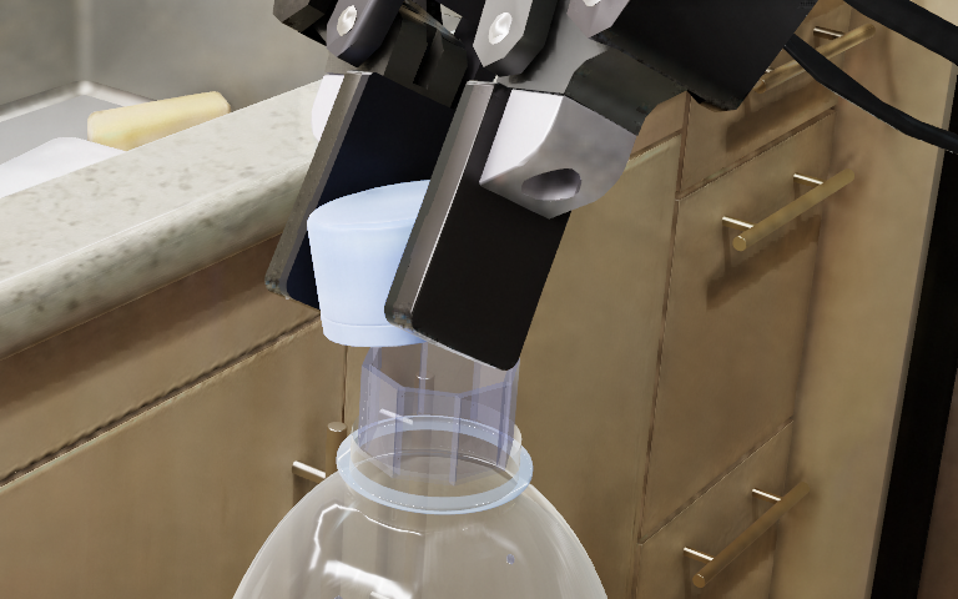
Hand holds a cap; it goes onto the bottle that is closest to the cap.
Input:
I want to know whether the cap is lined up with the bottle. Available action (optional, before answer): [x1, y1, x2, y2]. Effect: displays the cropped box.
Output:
[210, 140, 570, 500]
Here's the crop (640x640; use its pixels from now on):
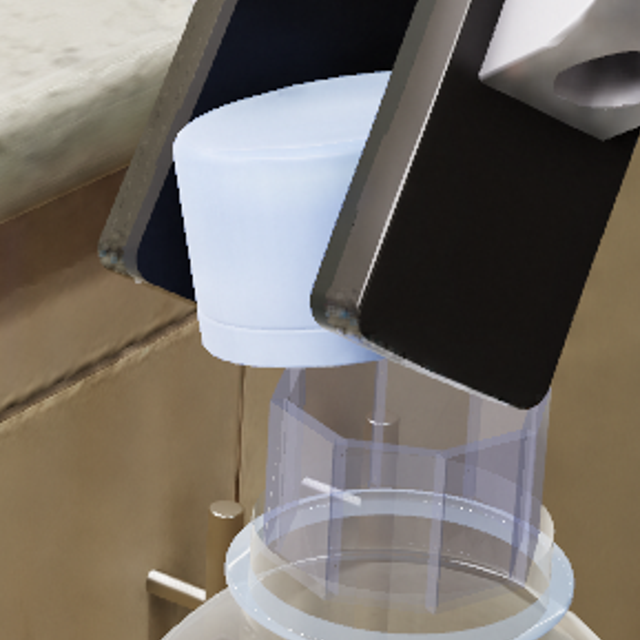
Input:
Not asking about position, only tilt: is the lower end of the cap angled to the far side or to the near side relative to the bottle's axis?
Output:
Near side
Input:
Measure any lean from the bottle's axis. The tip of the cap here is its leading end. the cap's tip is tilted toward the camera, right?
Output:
yes
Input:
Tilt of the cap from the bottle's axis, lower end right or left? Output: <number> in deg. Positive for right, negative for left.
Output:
12
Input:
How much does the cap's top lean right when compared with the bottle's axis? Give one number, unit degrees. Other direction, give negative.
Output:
-12
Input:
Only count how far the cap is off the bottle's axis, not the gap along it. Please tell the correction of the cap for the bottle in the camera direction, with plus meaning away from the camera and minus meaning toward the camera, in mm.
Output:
-5.0 mm
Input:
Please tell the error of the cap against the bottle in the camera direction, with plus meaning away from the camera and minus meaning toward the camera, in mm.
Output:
+5.0 mm
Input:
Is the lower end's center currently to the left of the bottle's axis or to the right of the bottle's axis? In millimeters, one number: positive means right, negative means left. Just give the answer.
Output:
-3.7
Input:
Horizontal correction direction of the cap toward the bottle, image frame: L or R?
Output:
R
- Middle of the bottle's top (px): (412, 394)
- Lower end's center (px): (374, 315)
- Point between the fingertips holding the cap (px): (306, 339)
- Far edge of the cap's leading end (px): (383, 270)
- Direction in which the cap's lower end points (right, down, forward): [0.15, 0.96, 0.25]
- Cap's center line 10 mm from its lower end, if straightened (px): (380, 209)
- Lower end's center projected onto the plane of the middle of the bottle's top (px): (371, 367)
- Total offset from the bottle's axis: 6.2 mm
